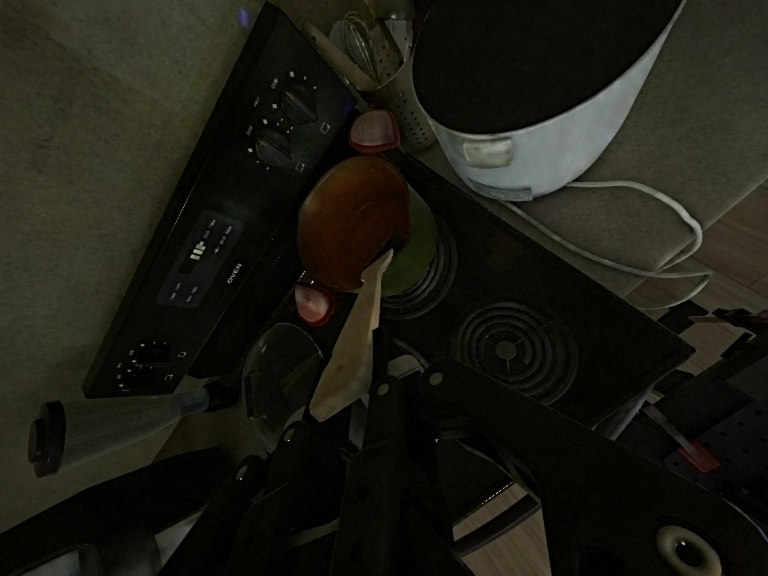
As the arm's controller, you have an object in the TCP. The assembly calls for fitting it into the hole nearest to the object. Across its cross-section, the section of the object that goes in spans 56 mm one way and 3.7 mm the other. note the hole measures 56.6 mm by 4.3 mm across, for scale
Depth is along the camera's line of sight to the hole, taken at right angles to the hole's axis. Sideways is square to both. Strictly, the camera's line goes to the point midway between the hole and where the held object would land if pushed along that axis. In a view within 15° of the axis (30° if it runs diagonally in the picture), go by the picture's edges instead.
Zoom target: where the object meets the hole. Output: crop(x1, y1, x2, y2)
crop(280, 210, 460, 390)
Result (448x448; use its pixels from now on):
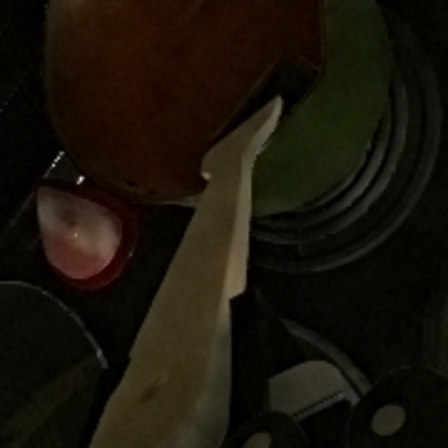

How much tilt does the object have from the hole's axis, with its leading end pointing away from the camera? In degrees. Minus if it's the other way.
10

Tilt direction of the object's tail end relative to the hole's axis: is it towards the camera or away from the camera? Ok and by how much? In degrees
Towards, 10°

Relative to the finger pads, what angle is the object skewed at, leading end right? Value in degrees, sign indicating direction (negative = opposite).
0

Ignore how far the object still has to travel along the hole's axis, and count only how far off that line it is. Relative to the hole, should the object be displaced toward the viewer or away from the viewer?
Away from the viewer

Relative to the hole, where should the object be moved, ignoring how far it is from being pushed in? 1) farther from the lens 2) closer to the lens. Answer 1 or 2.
1

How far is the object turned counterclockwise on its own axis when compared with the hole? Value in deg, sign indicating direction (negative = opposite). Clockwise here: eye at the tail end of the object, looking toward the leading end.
-13

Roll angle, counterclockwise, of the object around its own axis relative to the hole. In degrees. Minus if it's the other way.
-13

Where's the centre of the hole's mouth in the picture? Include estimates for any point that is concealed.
(252, 106)

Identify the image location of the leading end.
(244, 123)

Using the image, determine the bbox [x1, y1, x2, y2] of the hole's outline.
[225, 73, 280, 138]

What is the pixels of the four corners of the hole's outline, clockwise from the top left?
(275, 73), (280, 77), (230, 138), (225, 134)

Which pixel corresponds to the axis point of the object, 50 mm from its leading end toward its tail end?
(240, 139)

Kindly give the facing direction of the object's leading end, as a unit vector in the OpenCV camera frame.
[0.03, -0.28, 0.96]

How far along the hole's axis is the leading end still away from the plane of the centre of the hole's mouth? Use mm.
Hard to tell at this size: about 10 to 54 mm. A closer look would settle it.

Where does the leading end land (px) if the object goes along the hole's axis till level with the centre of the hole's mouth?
(253, 100)
